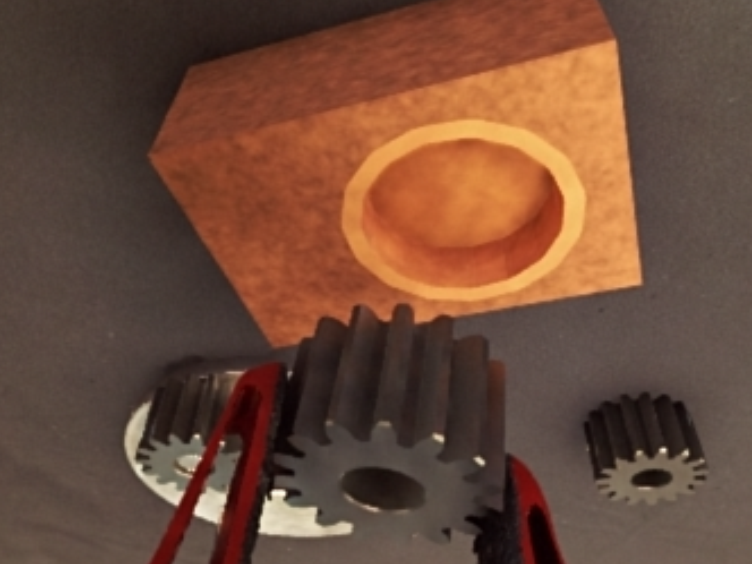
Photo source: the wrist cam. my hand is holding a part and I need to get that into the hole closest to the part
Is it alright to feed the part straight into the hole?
No. Tilt the part's back end 7° to the right, pivoting on its leading end. Shift the part 14.3 mm to the right and 7.0 mm nearer to the camera. Then guide it straight in.

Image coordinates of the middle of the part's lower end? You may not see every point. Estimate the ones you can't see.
[400, 371]

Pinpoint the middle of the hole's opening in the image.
[461, 220]

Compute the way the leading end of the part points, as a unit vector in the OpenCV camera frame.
[0.15, -0.64, 0.76]

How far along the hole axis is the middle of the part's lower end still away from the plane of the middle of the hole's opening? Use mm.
37.2 mm

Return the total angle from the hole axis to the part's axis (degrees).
7
